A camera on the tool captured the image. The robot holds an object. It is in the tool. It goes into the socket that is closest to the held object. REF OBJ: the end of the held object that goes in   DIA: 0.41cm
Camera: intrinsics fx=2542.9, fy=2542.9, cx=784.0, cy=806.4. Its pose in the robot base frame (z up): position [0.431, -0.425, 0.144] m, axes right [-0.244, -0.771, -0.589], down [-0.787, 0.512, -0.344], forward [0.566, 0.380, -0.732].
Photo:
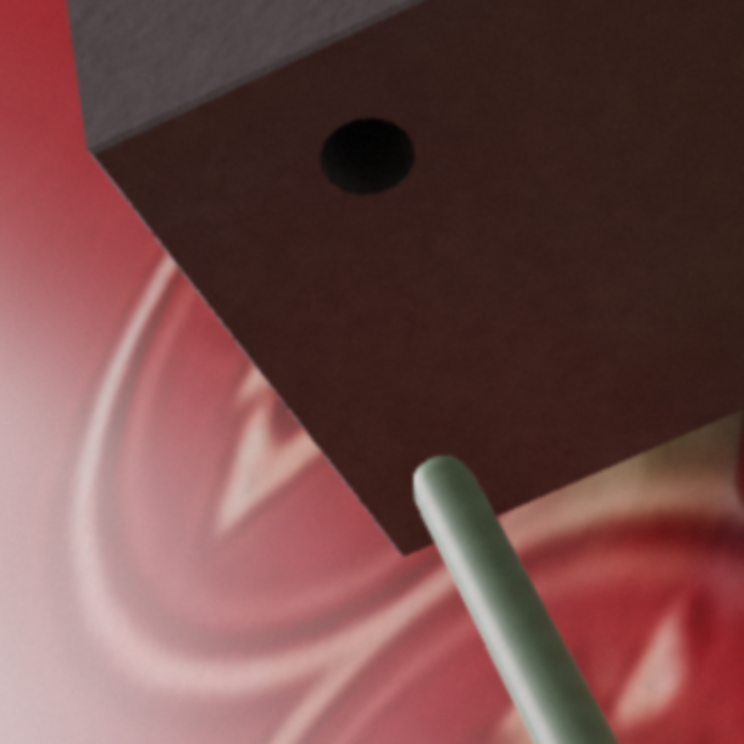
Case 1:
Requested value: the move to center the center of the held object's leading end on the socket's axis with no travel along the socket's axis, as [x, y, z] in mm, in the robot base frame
[0.0, 1.7, -3.1]

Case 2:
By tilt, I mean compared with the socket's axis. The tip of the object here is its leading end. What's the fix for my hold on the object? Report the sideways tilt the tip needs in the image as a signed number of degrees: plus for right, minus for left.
10°

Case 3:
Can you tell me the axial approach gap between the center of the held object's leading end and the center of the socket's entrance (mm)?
34 mm

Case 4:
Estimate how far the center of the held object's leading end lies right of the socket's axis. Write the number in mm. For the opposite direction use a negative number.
0

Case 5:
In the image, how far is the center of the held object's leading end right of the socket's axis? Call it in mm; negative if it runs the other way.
0

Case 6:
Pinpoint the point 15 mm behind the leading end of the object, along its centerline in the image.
(523, 641)

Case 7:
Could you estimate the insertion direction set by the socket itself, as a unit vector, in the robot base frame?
[1.00, 0.00, 0.00]

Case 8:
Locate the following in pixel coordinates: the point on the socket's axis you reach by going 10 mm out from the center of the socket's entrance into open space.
(390, 252)

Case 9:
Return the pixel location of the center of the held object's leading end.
(434, 469)

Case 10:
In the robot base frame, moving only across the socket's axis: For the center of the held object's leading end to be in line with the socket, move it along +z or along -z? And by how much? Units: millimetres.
-z, 3 mm

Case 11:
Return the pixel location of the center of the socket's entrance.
(367, 157)

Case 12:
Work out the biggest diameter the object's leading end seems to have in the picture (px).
60 px

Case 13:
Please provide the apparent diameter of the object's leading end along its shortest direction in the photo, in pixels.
41 px

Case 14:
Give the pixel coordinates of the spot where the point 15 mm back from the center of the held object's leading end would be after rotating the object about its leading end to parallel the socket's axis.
(478, 654)

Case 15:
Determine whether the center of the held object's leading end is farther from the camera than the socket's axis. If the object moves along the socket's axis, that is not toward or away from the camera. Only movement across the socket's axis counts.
no

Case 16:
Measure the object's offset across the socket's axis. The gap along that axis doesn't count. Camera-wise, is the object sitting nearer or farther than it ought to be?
nearer

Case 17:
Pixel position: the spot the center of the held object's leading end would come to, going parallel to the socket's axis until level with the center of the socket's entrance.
(352, 118)
